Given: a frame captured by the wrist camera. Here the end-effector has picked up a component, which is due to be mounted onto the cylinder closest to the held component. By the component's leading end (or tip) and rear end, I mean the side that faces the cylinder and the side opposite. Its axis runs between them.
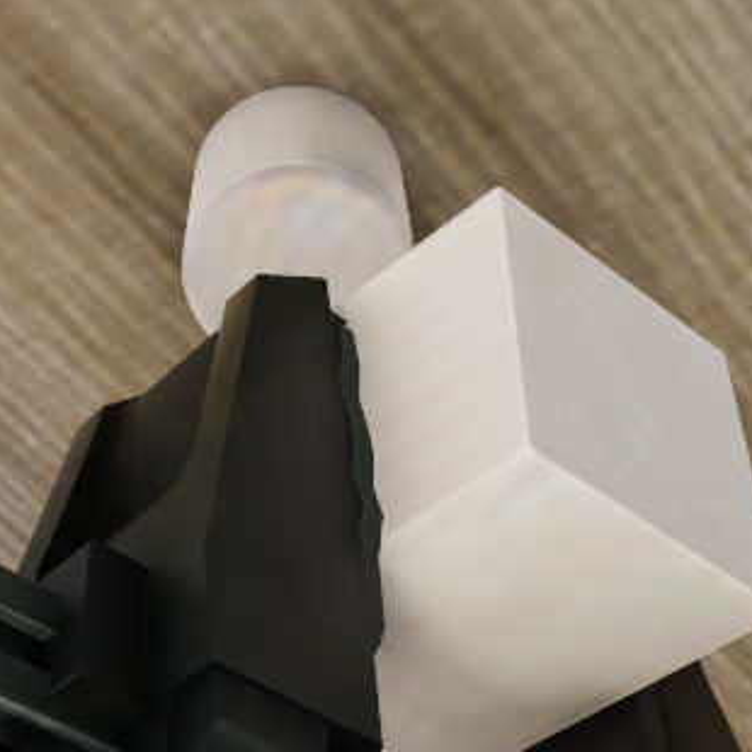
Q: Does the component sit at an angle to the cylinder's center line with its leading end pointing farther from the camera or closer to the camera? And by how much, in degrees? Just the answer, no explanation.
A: closer, 20°

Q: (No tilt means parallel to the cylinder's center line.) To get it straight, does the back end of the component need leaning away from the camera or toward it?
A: Toward the camera

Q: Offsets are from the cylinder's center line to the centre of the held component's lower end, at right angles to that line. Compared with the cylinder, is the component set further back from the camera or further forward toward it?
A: Further forward

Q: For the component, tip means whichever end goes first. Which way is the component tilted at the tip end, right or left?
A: Right

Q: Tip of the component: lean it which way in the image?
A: Left

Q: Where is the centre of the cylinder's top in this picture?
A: [299, 272]

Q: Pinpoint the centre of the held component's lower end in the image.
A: [370, 438]

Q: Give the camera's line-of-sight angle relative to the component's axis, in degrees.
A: 49°

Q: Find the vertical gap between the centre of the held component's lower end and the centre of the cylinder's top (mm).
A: 51.8 mm

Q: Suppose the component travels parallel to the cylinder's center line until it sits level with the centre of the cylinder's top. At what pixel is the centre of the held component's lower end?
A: [352, 231]

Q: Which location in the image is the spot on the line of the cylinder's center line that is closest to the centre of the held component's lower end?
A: [302, 490]

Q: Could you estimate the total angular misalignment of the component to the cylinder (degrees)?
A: 20°
